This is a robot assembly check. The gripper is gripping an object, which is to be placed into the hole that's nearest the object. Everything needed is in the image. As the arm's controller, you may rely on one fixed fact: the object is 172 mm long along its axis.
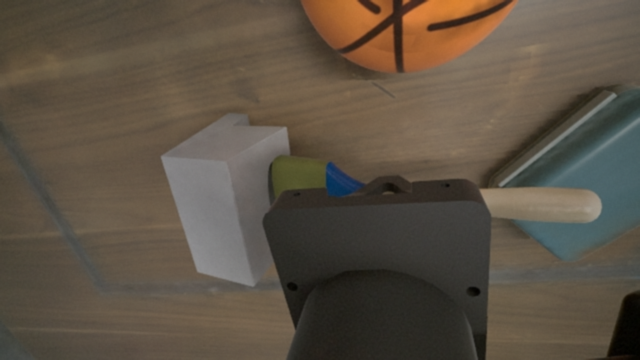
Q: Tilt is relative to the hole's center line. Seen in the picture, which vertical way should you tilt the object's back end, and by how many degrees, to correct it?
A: Down, 4.1°

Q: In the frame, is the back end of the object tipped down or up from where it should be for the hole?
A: up

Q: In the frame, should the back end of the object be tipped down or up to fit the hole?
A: down

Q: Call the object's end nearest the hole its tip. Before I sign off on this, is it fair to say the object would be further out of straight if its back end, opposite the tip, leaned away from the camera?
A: No

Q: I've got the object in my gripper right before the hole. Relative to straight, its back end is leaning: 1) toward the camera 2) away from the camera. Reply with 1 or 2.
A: 1

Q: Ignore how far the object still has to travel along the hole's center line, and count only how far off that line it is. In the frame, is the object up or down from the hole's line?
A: It's up from the line in the frame.

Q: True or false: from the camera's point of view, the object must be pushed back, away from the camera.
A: False
